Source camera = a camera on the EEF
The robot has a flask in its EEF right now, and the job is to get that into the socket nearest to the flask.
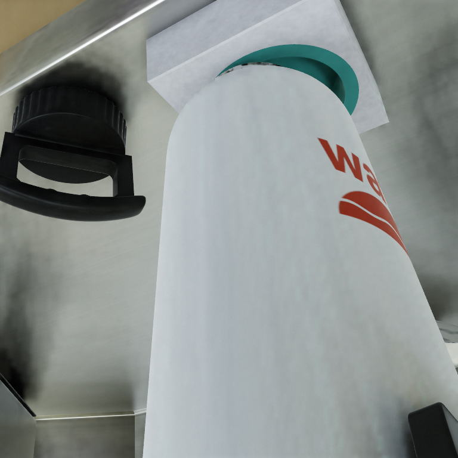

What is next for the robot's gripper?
Tilt the flask's tail end 18° away from the camera, pivoting on its leading end. Move the flask 14.0 mm right and 11.1 mm away from the camera. Then push it straight in.
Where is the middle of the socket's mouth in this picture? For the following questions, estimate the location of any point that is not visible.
(280, 107)
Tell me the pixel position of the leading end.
(255, 117)
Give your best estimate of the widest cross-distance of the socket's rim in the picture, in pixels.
131 px
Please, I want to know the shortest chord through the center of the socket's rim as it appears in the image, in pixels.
89 px
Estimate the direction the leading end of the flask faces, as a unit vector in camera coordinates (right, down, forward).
[-0.04, -0.67, 0.74]
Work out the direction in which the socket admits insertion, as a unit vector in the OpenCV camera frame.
[-0.10, -0.86, 0.50]
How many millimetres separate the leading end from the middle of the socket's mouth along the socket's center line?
13.6 mm
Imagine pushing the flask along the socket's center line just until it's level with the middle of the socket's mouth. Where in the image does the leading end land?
(252, 98)
